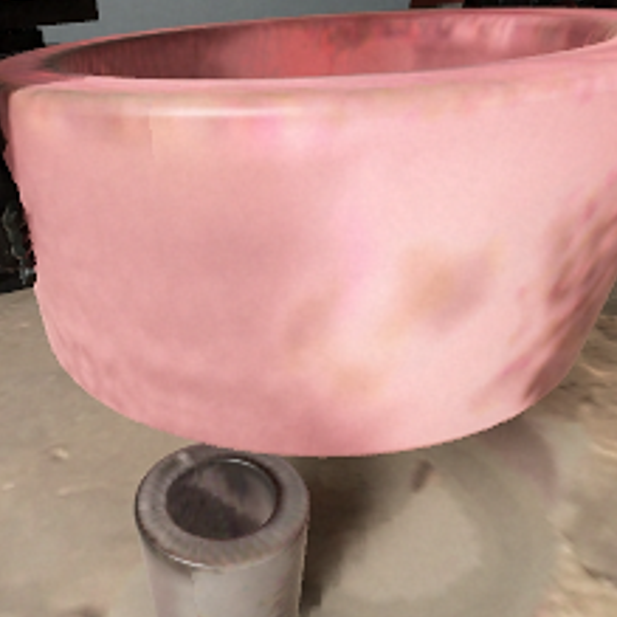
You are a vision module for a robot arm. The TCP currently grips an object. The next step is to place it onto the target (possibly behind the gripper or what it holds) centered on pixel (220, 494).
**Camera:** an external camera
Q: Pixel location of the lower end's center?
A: [294, 293]

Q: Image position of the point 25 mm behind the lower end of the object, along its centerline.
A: [310, 82]

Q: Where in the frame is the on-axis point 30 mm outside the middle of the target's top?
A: [211, 320]

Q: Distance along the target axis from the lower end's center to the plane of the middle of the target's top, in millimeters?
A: 26.1 mm

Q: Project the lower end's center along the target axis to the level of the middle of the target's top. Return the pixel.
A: [286, 433]

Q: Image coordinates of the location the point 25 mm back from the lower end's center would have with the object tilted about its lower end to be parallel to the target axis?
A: [307, 81]

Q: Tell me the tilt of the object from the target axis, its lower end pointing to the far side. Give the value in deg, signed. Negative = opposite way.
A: +1

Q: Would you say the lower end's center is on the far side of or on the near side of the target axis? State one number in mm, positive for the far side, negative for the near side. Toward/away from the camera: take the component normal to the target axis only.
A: +15.2

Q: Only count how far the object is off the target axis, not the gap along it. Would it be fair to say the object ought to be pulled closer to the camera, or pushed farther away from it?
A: pulled
